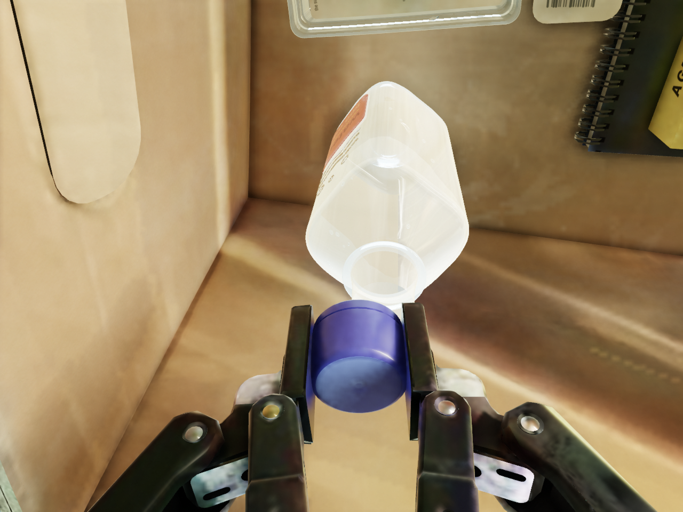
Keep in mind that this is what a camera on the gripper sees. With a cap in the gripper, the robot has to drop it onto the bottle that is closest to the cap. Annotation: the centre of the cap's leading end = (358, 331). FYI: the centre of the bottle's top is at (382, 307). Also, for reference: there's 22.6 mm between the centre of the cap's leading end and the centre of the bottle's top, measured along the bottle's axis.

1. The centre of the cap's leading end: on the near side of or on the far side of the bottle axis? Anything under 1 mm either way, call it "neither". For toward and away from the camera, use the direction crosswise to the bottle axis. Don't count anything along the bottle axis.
near side
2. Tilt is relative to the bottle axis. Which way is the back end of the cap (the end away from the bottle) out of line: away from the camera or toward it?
Away from the camera
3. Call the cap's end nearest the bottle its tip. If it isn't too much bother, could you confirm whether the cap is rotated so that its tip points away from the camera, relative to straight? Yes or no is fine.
No
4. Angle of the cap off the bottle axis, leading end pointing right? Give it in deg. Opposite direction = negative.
-4.6
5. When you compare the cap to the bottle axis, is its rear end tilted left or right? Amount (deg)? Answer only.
4.6° right
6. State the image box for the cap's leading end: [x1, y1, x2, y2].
[313, 297, 403, 362]
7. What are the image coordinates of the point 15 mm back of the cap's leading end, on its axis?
(358, 367)
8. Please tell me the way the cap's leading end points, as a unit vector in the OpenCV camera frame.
[0.01, -0.60, 0.80]
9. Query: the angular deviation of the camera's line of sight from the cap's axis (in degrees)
45.2
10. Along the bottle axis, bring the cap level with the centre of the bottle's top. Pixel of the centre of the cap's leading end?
(362, 289)
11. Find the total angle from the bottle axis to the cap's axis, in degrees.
5.4
